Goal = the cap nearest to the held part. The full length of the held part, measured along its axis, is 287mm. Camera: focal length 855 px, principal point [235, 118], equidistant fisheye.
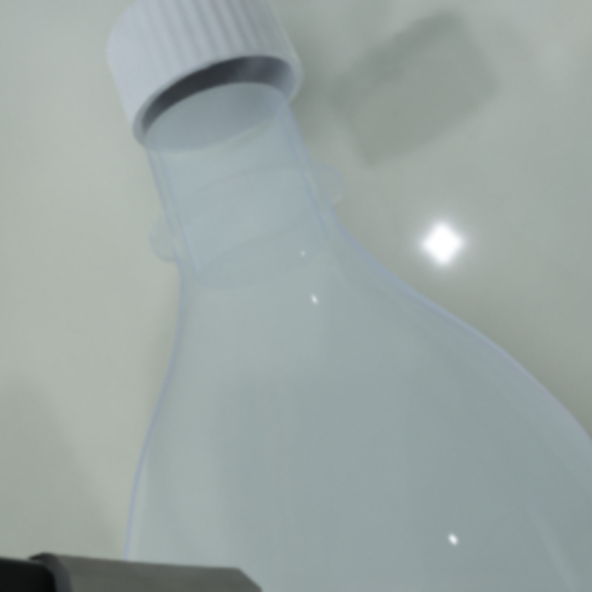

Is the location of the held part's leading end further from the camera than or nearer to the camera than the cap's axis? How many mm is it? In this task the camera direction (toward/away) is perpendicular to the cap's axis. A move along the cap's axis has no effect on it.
3 mm further
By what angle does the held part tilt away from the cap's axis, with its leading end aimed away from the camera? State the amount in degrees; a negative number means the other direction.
3
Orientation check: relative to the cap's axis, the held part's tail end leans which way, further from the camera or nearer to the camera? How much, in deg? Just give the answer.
3° nearer
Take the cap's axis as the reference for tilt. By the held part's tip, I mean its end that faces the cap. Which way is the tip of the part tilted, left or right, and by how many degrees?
Right, 2 degrees
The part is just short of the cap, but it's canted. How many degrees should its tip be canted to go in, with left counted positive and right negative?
+2°
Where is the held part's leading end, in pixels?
[216, 126]
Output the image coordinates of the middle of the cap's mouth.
[219, 104]
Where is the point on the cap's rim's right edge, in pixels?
[295, 73]
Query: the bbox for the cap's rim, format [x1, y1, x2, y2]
[140, 55, 295, 148]
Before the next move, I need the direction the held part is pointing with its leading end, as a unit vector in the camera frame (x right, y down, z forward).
[-0.30, -0.83, 0.48]
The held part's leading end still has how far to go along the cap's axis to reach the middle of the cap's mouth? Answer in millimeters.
2 mm
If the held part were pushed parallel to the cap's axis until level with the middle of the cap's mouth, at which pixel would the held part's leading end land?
[212, 117]
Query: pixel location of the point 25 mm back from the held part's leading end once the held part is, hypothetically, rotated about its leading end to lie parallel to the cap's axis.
[270, 260]
